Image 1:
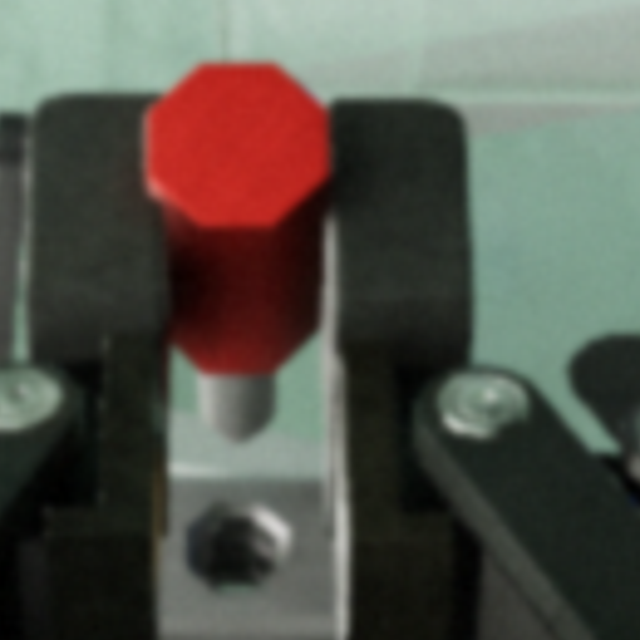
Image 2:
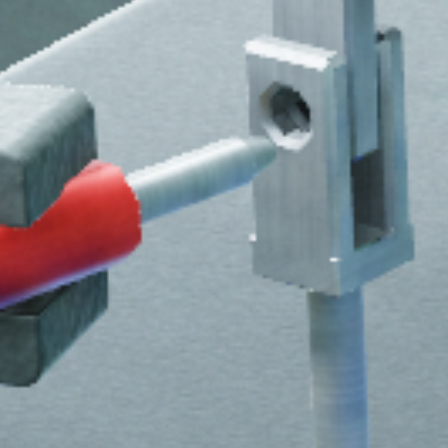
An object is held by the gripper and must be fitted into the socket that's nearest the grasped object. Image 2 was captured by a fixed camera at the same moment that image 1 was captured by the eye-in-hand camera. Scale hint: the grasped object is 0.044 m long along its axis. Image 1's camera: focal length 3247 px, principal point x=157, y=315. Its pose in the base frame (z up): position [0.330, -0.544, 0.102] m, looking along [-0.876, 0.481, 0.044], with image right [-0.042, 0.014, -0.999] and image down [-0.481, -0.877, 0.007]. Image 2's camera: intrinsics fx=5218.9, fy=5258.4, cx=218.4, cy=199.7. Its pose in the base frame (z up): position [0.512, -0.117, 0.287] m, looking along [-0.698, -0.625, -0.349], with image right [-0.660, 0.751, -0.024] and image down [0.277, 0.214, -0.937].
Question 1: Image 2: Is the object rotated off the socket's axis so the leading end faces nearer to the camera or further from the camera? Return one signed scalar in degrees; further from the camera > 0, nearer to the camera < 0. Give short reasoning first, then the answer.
Leading end at x=268, y=150
30 mm back along its center line: x=45, y=232
If it were straight, that would be at x=68, y=242
The difference has a component of 17.7 px further from the camera
At about 6.8 px/mm, that's 17.7 / 6.8 = 2.6 mm
Its back end leans asin(2.6 / 30) = 5° that way, so its leading end points nearer to the camera
So: -5
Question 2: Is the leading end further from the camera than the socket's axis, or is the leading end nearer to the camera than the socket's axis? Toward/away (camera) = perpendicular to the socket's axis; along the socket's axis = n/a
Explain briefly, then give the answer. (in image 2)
Image 2: leading end at x=268, y=150, socket at x=286, y=115
Image 1: leading end at x=237, y=427, socket at x=236, y=548
Let g be the gap along the axis, d the offset away from image 2's camera, and s the offset downward in image 2
s ≈ 2.5 mm
In image 2 it looks 3.1 mm out along the axis: 0.71 g + 0.7 d = 3.1
In image 1 it looks 8.1 mm out along the axis: 0.42 g - 0.78 d + 0.47 s = 8.1
Solving: g = 8.6 mm, d = -4.3 mm
So: nearer
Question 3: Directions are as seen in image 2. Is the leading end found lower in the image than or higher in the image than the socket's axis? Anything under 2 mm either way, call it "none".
lower
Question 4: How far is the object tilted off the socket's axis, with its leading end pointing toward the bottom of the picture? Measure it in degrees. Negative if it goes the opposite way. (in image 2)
3
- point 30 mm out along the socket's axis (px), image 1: x=241, y=340
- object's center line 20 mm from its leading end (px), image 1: x=238, y=310
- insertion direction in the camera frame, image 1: [0.01, 0.48, 0.88]
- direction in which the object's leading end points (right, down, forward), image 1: [0.02, 0.39, 0.92]
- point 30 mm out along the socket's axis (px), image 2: x=90, y=204
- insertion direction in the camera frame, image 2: [0.66, -0.30, 0.69]
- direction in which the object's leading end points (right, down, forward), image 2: [0.73, -0.27, 0.62]
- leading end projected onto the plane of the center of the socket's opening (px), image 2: x=323, y=125
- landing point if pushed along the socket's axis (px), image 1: x=236, y=483
